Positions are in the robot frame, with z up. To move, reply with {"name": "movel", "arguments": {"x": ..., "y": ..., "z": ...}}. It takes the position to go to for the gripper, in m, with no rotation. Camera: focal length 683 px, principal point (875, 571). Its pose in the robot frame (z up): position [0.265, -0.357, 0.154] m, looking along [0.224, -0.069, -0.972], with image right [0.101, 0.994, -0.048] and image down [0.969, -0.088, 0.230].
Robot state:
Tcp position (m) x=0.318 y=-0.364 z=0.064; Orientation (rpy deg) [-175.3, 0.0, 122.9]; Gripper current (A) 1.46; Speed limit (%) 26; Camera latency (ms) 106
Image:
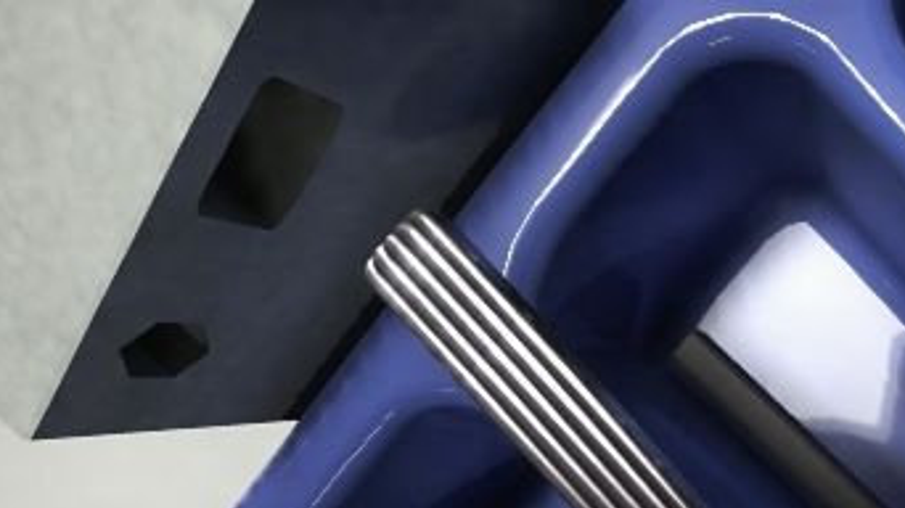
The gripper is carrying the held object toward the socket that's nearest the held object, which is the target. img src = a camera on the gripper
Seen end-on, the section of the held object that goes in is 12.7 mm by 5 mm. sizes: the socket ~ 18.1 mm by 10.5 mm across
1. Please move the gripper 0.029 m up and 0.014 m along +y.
{"name": "movel", "arguments": {"x": 0.318, "y": -0.350, "z": 0.093}}
